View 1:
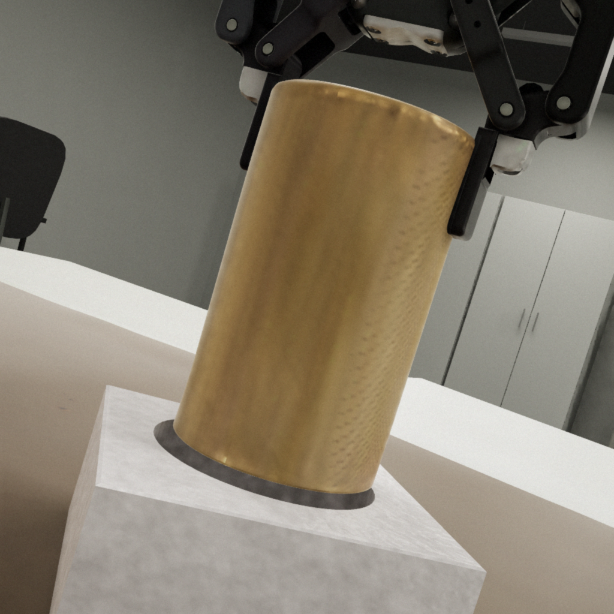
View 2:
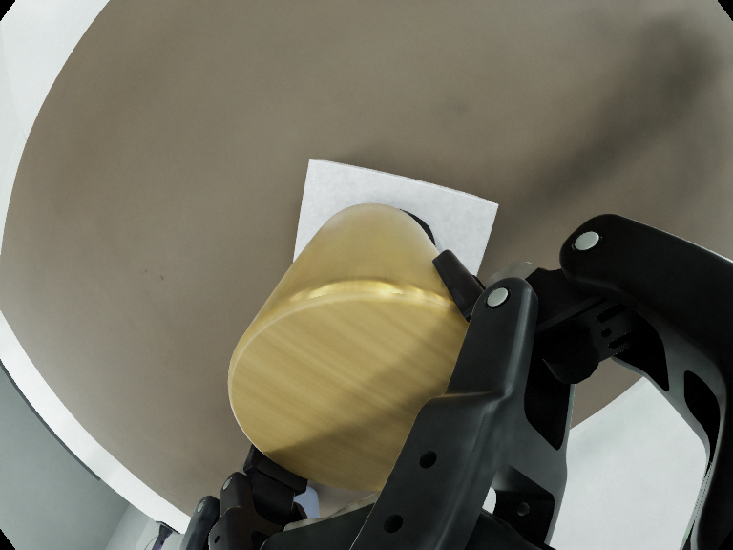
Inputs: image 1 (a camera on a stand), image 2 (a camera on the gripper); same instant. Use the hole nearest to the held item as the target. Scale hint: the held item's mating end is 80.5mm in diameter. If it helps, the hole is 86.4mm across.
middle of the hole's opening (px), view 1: (265, 459)
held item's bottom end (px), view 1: (272, 452)
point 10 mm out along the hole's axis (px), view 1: (273, 434)
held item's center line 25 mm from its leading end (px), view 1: (292, 390)
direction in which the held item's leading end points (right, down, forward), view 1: [-0.30, 0.95, 0.07]
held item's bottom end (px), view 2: (371, 263)
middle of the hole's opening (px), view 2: (381, 270)
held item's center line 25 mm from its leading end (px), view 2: (371, 278)
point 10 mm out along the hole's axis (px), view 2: (381, 276)
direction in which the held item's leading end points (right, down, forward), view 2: [0.02, -0.36, 0.93]
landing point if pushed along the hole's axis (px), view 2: (371, 263)
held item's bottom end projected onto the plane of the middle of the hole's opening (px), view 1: (271, 456)
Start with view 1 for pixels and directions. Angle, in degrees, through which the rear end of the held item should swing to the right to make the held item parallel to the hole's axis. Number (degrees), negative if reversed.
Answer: 0
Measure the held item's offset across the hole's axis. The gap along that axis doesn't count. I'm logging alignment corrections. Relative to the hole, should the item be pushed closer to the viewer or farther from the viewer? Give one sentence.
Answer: It should be pushed closer to the viewer.
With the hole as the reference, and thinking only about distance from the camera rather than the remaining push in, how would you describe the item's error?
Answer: Further from the camera than the target
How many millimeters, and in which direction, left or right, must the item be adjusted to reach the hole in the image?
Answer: 2 mm, left
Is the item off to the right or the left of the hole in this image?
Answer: The right
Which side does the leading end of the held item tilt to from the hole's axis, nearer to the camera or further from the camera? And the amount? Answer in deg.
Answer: 1° further
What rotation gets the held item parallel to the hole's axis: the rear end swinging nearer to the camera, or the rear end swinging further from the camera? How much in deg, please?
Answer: 1° further
